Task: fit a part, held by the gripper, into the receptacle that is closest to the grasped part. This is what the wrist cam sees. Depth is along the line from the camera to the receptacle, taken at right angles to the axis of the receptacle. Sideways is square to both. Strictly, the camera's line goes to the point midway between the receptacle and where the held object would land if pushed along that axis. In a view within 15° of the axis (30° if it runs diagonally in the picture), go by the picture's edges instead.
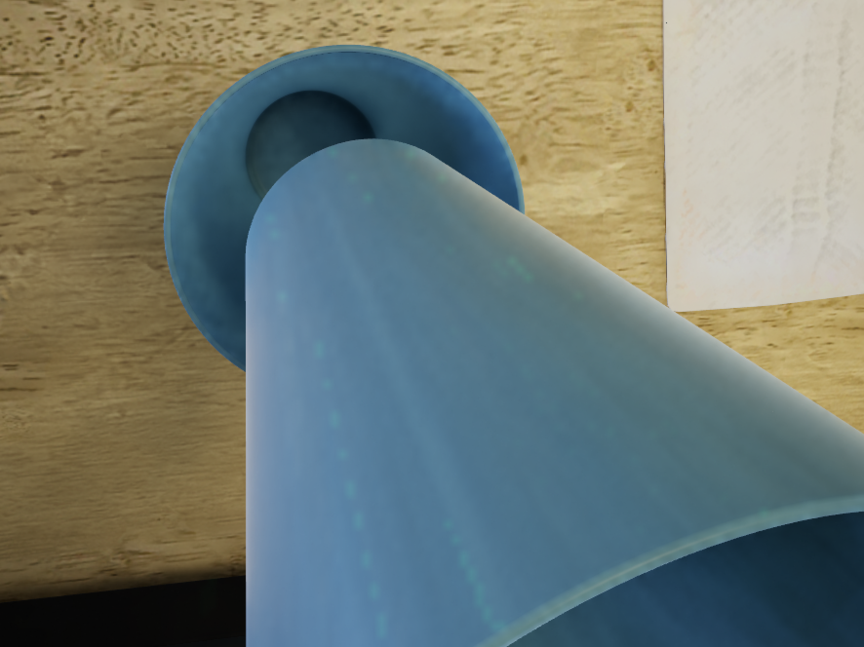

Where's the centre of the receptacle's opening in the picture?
(351, 234)

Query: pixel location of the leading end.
(360, 244)

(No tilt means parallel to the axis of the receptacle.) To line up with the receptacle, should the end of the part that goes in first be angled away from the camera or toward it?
away

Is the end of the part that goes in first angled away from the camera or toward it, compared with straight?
toward

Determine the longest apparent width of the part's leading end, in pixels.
227

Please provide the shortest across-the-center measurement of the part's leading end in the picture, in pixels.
192

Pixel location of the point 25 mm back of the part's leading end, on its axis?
(391, 301)

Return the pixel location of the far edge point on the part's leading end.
(400, 323)

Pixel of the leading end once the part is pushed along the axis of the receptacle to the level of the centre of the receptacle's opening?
(354, 234)

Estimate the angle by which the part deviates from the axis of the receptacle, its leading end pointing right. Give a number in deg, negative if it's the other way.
-1

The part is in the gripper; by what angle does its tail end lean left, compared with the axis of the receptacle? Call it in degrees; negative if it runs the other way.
-1

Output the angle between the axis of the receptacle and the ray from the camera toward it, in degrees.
15
